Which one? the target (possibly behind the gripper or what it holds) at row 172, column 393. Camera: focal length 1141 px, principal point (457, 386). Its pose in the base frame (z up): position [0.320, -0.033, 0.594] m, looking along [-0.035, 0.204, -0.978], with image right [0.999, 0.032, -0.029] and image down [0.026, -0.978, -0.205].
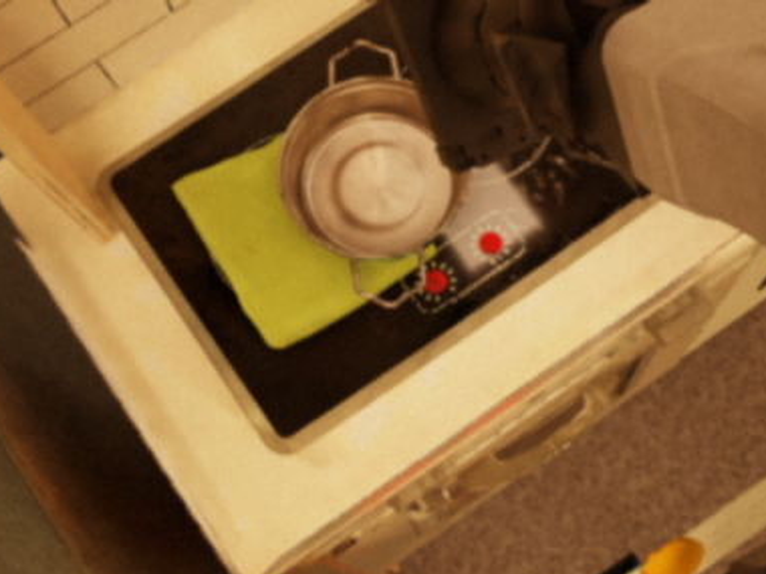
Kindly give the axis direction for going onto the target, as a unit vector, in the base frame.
[0.00, 0.00, -1.00]

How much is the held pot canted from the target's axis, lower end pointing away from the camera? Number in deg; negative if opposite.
1

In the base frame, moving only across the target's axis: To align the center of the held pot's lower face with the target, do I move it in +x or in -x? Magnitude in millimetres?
+x, 5.0 mm

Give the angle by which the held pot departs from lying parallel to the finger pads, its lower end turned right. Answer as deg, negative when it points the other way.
10

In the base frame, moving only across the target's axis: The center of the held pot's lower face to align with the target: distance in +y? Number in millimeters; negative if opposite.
15.2

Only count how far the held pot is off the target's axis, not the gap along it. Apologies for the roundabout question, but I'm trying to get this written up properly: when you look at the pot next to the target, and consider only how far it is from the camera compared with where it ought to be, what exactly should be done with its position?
Move it farther from the camera
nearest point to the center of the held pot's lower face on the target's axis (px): (390, 160)

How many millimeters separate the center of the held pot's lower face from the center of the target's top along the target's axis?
Unclear at this size: roughly 0 to 60 mm. A closer look would settle it.
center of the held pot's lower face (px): (379, 186)
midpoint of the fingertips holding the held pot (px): (444, 130)
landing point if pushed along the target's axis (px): (382, 198)
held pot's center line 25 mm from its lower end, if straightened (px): (375, 168)

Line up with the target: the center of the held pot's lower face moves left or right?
right

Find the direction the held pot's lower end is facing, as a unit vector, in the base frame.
[0.00, 0.01, -1.00]
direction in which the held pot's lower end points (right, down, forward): [0.03, 0.19, 0.98]
